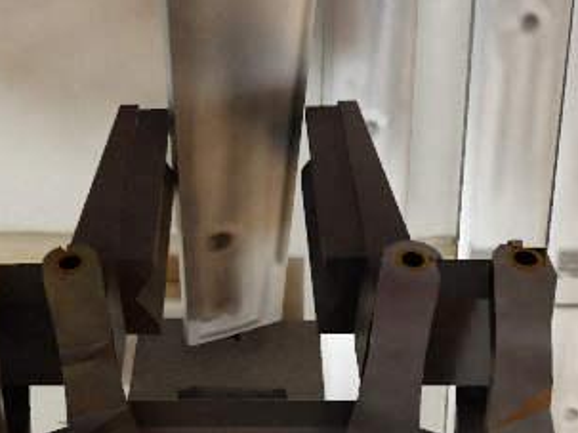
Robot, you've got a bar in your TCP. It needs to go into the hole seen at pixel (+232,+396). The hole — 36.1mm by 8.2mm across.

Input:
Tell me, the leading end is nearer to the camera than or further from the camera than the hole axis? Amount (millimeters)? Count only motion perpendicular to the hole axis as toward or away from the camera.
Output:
further, 18.9 mm

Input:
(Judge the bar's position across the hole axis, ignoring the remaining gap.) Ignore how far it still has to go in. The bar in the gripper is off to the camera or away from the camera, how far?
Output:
Away from the camera, 18.9 mm.

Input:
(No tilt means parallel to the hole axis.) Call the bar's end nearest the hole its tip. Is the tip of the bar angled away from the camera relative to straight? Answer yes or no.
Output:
yes

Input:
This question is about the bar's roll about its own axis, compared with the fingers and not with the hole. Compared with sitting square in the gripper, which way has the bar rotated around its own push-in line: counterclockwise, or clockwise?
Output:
It has rotated counterclockwise, by 20 degrees.

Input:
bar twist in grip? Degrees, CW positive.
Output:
-20°

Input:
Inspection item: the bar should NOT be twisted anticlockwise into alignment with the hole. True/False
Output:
True

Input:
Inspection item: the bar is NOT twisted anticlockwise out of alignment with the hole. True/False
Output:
False

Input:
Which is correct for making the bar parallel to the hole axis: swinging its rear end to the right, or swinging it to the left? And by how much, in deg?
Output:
left, 1°

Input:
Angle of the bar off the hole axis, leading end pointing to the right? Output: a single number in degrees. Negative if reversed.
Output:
-1

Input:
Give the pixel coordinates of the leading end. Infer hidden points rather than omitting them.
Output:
(233, 327)

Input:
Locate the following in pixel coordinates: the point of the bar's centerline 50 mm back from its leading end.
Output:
(235, 225)

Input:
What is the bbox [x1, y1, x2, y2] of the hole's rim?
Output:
[176, 386, 287, 407]

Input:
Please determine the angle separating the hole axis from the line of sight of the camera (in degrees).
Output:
39°

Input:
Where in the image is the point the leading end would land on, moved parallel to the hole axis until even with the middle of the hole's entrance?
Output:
(233, 354)
